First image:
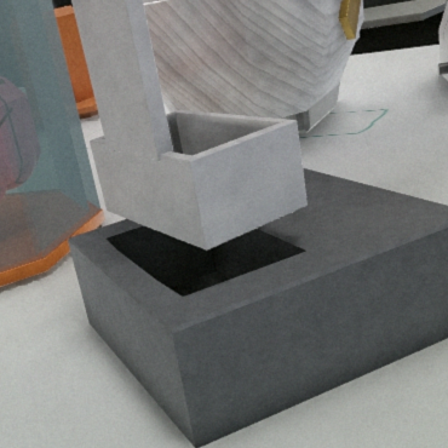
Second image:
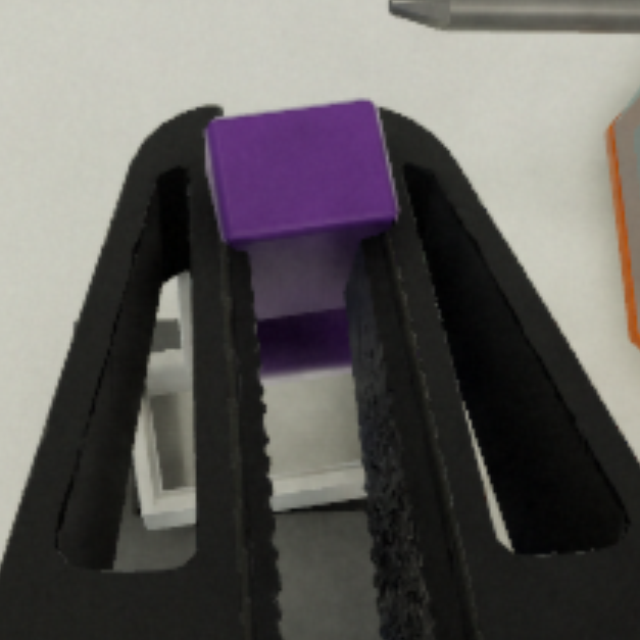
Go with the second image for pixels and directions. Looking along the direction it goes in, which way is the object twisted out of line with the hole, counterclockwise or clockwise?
It's twisted 7.4° counterclockwise out of line.
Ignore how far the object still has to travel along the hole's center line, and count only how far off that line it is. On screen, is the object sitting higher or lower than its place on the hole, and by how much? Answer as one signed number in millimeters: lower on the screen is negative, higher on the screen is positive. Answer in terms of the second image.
-2 mm
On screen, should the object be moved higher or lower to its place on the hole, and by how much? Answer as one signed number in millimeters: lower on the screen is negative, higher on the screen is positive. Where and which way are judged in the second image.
+2 mm
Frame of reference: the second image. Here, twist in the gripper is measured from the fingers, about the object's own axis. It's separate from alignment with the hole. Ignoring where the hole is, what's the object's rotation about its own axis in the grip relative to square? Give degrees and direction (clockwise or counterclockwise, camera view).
6.8° counterclockwise
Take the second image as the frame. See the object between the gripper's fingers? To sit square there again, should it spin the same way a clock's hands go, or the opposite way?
It should spin the same way as a clock's hands, by 6.8°.
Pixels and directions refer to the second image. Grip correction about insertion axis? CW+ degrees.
+6.8°
